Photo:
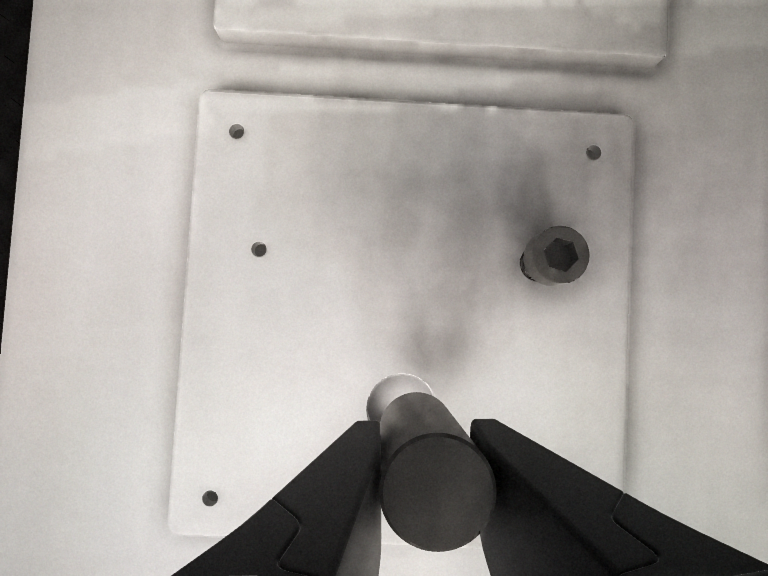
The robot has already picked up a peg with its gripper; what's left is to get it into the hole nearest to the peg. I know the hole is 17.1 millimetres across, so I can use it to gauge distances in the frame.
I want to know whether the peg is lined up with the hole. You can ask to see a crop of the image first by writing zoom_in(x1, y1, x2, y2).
zoom_in(320, 350, 490, 520)
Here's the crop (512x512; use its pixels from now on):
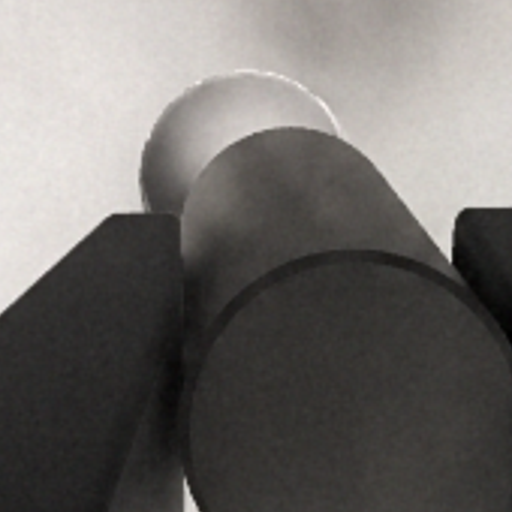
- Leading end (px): [290, 238]
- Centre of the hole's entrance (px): [246, 178]
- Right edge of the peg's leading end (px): [401, 238]
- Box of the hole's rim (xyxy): [142, 72, 352, 284]
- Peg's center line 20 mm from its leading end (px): [310, 296]
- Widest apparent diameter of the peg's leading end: 226 px
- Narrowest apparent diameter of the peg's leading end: 221 px
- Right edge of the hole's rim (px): [352, 177]
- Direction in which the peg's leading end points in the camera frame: [-0.01, 0.06, 1.00]
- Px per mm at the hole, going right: 12.3
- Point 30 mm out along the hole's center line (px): [269, 241]
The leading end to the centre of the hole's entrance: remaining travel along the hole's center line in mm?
Unclear from nearly end-on: about 12 to 29 mm. A look from the side would help.
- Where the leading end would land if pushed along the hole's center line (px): [275, 203]
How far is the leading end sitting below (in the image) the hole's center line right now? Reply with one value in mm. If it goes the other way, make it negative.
2.0
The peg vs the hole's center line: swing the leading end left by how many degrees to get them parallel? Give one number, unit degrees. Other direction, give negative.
1
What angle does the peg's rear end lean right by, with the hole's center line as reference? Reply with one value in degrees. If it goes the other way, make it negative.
-1
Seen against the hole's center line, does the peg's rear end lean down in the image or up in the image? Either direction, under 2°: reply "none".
none
